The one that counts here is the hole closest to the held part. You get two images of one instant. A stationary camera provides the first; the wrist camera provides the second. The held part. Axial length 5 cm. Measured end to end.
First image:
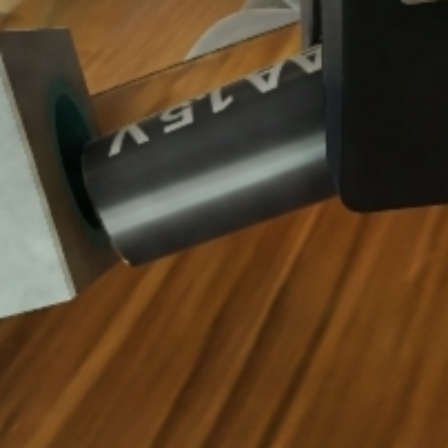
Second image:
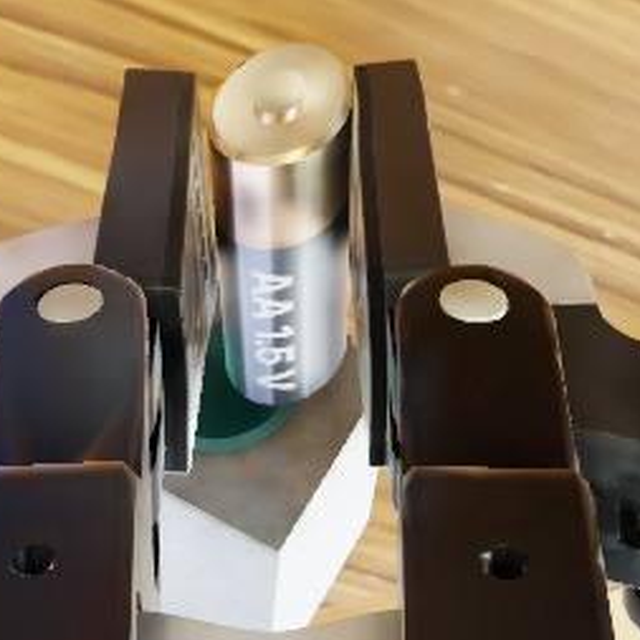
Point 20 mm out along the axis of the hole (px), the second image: (233, 283)
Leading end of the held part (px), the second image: (285, 356)
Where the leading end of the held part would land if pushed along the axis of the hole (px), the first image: (84, 212)
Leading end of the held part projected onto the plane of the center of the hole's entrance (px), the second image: (284, 368)
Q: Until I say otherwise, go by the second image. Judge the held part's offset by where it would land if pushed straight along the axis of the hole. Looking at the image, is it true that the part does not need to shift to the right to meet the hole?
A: Yes
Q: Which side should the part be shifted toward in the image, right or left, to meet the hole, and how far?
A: Left, 6.5 mm
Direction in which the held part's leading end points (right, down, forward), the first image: [-0.87, 0.36, 0.34]
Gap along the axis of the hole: 2.6 mm
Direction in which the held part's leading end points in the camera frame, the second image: [0.03, 0.64, 0.77]
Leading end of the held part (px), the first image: (105, 206)
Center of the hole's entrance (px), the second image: (228, 384)
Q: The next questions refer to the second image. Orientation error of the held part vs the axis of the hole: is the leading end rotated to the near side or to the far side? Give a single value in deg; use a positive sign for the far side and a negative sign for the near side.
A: 4
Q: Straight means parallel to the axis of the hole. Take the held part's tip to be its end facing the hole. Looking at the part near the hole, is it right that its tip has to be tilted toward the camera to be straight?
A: Yes
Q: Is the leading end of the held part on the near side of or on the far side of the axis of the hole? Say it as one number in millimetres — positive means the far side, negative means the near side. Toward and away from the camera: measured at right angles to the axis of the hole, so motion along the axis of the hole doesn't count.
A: 2.9
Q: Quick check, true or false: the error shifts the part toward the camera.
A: False
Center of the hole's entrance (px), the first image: (80, 161)
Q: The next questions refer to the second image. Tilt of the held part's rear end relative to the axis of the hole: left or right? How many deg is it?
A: 4° left
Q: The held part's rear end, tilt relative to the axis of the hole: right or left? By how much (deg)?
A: 4° left
